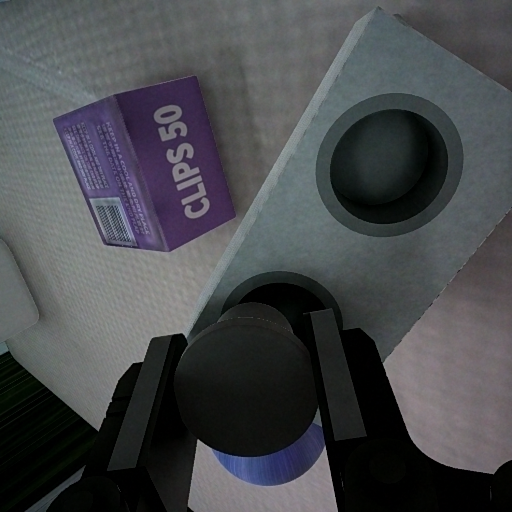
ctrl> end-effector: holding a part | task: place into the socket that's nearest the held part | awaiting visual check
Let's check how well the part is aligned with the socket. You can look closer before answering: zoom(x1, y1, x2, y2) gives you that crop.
zoom(100, 180, 390, 470)
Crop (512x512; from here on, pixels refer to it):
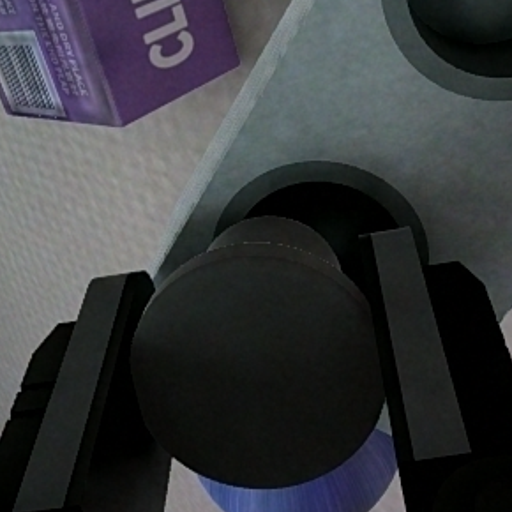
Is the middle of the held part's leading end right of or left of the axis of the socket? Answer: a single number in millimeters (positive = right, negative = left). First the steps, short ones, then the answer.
Leading end at (271, 280), socket at (319, 259)
Gap along the axis ≈ 2.0 mm
Pushed straight in, it lands at (272, 273)
Its miss has a component of 45.2 px left
Scale that way ≈ 6.66 px/mm
Offset = 45.2 / 6.66 = 6.8 mm
=> -6.8
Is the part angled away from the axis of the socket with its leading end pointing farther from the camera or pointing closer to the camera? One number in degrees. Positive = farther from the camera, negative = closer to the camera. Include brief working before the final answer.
If it were straight, the part would be seen about 33° from end-on
It's seen about 25° from end-on
Its rear end leans 33 - 25 = 8° closer to the camera, so its leading end points farther from the camera
=> 8
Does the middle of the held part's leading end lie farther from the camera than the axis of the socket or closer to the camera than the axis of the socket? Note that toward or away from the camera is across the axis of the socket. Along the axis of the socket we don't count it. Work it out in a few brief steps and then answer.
Leading end at (271, 280), socket at (319, 259)
Gap along the axis ≈ 2.0 mm
Pushed straight in, it lands at (272, 273)
Its miss has a component of 18.8 px farther from the camera
Scale that way ≈ 5.71 px/mm
Offset = 18.8 / 5.71 = 3.3 mm
=> farther
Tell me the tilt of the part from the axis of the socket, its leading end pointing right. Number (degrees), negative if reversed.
-1
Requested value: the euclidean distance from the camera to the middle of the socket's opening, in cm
12.2 cm
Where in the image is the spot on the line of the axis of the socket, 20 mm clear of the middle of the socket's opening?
(314, 342)
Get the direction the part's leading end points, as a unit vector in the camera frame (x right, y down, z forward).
[0.06, -0.25, 0.97]
